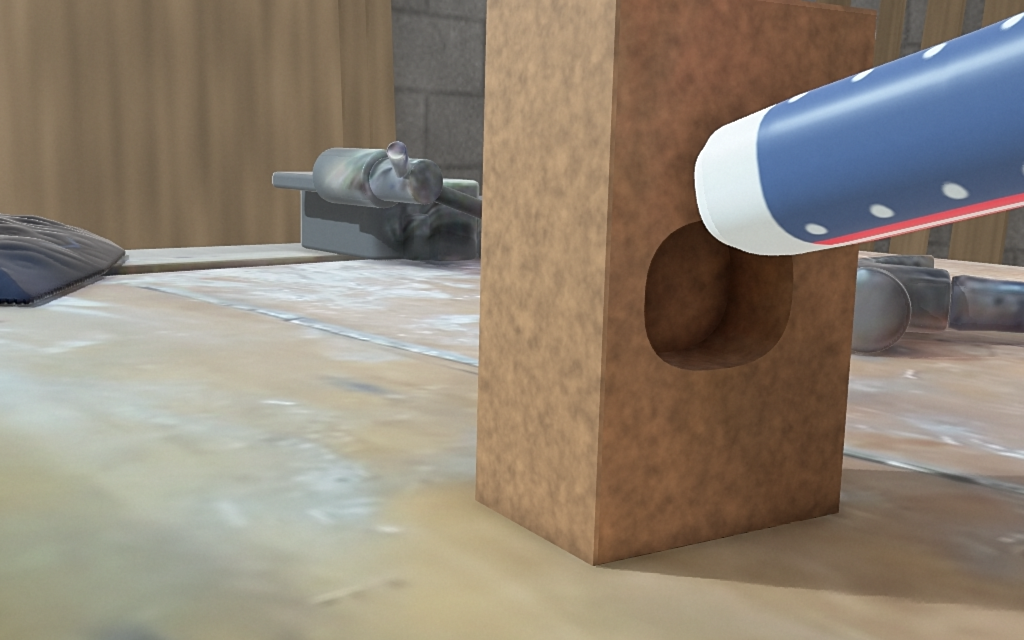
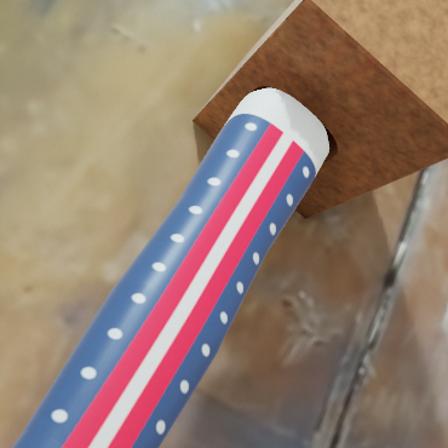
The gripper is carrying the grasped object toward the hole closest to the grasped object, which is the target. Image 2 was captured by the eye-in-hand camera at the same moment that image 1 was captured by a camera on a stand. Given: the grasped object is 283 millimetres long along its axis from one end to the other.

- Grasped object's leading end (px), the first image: (749, 194)
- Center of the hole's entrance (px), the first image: (722, 294)
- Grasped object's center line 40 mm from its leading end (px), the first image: (961, 132)
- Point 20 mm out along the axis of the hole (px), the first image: (806, 310)
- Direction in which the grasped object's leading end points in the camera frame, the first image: [-0.54, 0.12, 0.83]
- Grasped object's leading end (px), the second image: (289, 120)
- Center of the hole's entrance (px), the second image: (291, 125)
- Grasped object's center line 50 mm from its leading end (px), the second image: (217, 232)
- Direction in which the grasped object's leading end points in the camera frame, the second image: [0.50, -0.71, 0.50]
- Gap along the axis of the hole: 0.98 cm
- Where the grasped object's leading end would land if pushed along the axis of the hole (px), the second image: (306, 97)
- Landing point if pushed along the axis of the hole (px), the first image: (709, 191)

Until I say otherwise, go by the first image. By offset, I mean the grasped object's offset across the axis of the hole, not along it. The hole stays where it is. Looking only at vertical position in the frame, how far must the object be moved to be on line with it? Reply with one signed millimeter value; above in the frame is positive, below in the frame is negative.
-17.5 mm

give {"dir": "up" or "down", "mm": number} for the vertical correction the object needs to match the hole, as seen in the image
{"dir": "down", "mm": 17.5}

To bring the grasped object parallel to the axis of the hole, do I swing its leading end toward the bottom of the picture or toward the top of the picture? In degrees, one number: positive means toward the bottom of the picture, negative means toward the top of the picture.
-15

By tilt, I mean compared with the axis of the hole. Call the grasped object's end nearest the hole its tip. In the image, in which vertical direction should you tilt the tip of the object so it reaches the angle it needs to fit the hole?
Up

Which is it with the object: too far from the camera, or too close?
Too close to the camera, 6.5 mm.

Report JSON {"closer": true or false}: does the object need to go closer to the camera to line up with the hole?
{"closer": false}

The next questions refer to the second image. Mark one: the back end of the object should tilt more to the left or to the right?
left
